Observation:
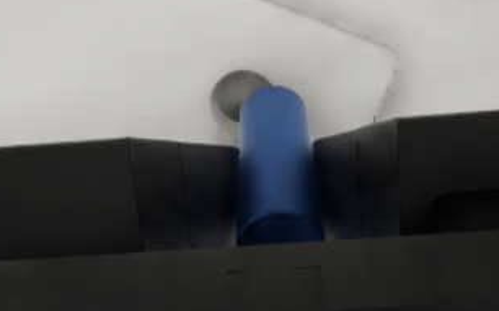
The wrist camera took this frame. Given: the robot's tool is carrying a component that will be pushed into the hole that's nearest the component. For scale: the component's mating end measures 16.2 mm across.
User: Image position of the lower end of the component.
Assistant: (273, 114)

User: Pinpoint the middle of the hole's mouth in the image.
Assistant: (243, 103)

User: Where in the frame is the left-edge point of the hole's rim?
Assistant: (209, 103)

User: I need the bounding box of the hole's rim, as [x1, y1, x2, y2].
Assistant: [209, 70, 277, 136]

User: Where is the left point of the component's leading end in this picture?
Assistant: (240, 114)

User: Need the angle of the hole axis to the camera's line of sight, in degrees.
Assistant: 12.5

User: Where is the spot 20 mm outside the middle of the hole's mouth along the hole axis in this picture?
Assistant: (238, 122)

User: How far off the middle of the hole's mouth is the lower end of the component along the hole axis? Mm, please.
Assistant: Hard to tell when looking along the axis: about 0 to 11 mm. A side view would help.

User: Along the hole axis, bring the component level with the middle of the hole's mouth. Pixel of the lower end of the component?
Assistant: (273, 109)

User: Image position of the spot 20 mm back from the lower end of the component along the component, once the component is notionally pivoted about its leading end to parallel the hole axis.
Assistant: (272, 135)

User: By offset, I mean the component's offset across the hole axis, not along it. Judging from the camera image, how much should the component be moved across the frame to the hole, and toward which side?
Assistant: 7.5 mm toward the left

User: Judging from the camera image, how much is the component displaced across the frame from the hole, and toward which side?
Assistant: 7.5 mm toward the right

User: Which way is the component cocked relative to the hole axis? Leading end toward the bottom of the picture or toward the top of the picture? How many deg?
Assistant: 15.0 degrees up

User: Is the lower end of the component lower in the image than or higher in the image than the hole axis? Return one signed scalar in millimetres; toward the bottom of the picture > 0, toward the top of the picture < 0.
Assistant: 1.5

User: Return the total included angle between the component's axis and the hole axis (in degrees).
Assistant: 15.1
